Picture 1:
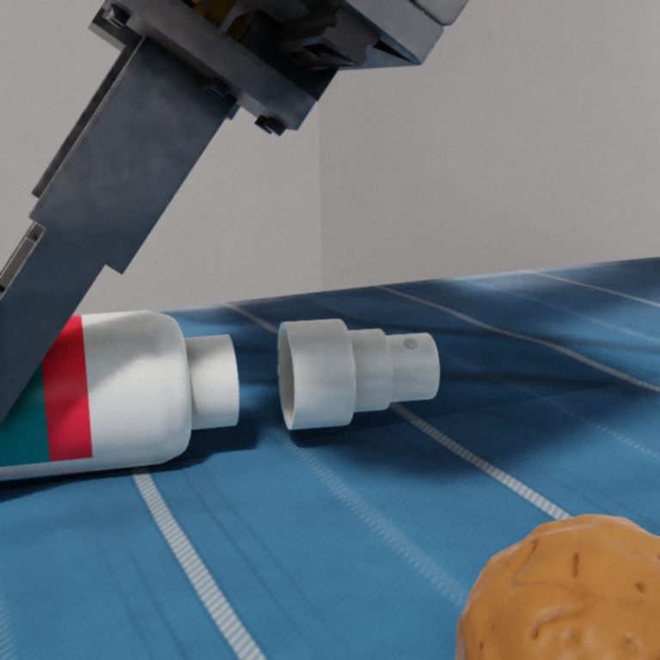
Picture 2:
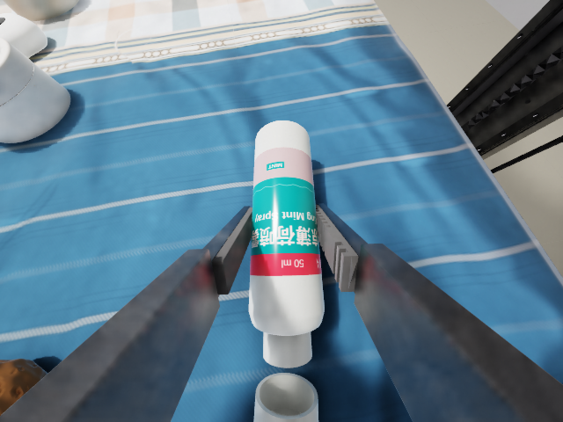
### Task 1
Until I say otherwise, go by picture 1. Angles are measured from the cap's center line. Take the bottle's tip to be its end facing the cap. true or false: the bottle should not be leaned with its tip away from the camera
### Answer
true
